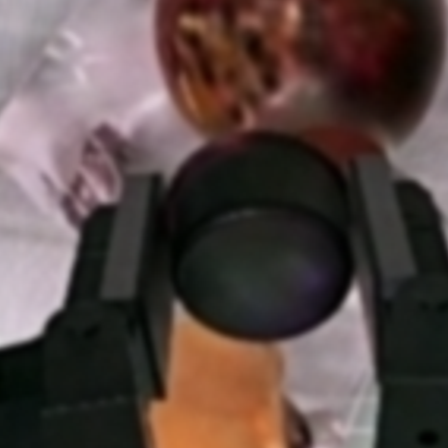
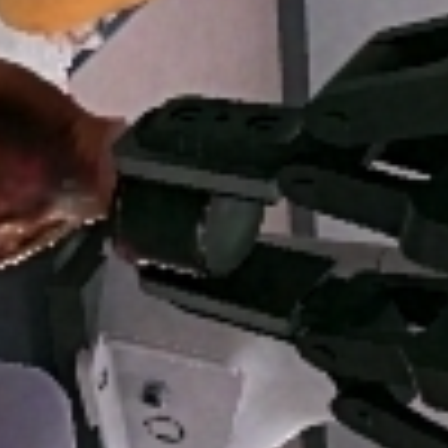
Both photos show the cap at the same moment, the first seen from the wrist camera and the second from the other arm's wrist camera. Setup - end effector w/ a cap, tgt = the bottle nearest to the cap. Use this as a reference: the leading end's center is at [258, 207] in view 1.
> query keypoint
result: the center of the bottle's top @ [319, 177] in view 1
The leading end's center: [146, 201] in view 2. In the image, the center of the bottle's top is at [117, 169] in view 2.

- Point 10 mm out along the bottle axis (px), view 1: [324, 219]
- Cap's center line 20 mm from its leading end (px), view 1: [263, 277]
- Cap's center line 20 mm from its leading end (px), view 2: [230, 217]
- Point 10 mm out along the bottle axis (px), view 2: [161, 170]
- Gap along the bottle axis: 4.7 mm
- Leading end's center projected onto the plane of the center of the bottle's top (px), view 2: [126, 200]
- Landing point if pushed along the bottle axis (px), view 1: [257, 188]
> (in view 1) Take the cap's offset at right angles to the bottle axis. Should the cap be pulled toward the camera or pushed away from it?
pulled
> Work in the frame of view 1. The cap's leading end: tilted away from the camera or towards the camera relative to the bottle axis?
Away
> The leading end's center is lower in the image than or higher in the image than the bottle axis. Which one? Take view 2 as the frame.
Lower
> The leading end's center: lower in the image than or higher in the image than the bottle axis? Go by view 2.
Lower
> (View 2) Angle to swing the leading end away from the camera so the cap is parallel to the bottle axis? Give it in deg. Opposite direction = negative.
-11
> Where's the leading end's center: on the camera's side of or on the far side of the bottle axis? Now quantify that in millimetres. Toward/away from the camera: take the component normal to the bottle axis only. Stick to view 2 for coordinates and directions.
Far side, 8.5 mm
